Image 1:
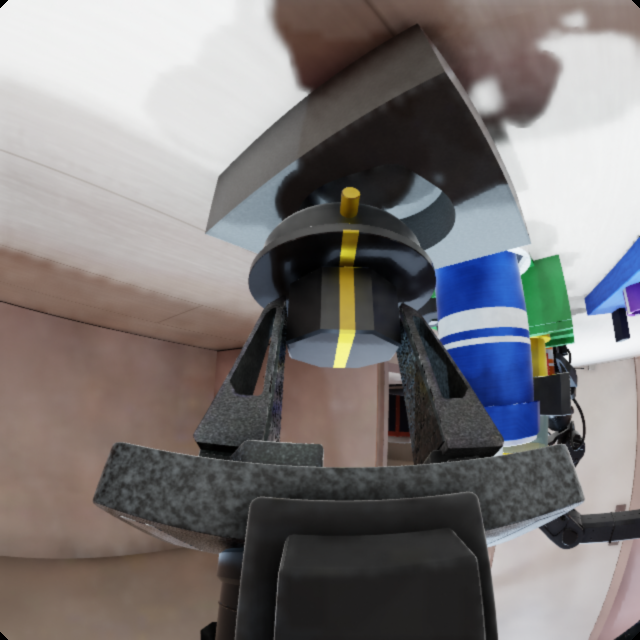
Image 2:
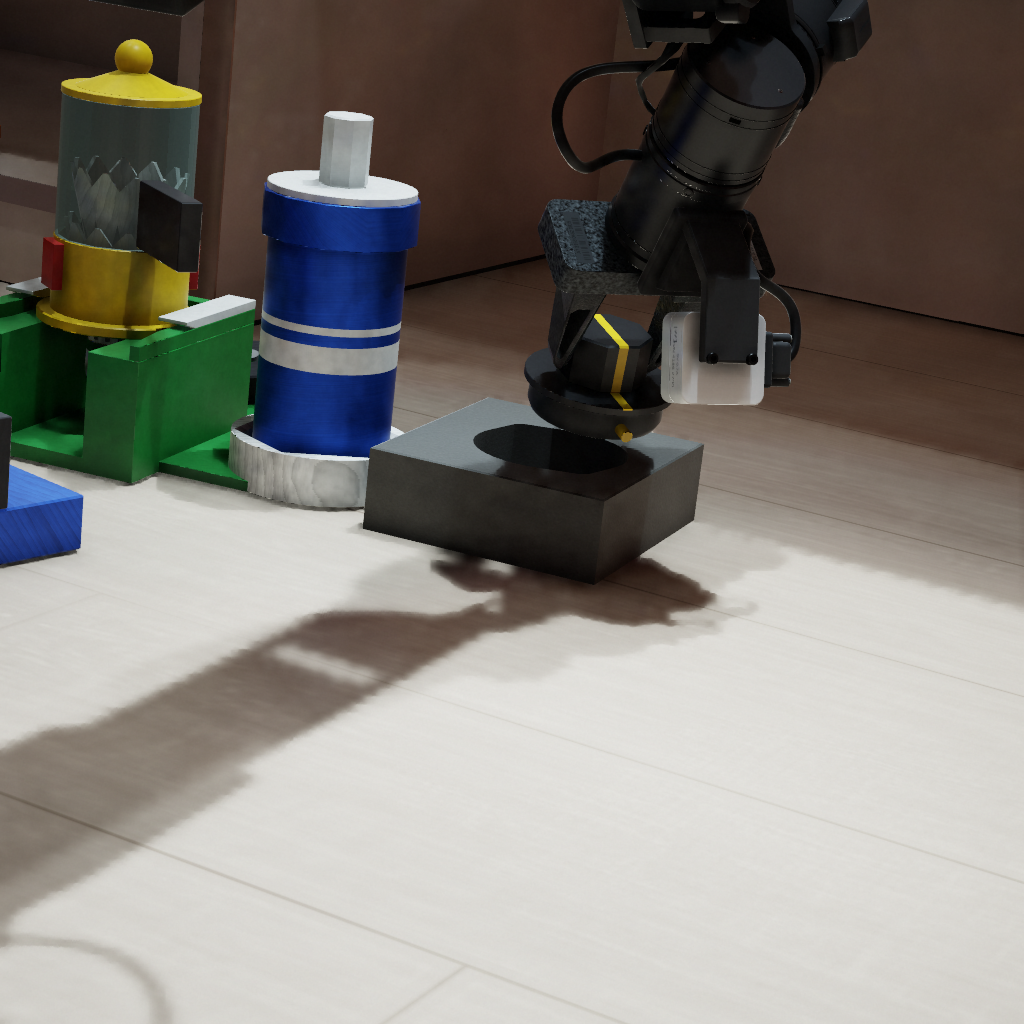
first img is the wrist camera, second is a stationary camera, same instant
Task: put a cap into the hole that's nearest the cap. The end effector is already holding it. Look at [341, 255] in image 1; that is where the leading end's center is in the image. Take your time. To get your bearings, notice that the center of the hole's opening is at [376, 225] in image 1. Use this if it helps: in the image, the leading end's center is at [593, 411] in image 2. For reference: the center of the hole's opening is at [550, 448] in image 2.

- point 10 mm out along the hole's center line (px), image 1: [377, 242]
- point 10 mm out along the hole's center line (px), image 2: [553, 429]
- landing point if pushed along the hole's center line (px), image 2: [588, 452]
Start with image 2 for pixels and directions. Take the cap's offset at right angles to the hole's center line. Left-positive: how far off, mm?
-19.6 mm
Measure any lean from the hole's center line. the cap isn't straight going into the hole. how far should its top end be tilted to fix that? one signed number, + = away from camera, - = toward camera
+9°
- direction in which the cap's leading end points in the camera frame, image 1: [0.03, -0.91, 0.42]
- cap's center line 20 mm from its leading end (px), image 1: [342, 293]
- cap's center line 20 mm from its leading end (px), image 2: [600, 376]
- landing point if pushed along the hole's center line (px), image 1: [341, 215]
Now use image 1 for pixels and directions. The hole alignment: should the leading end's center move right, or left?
right
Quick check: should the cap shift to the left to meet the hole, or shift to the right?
It should shift to the right.
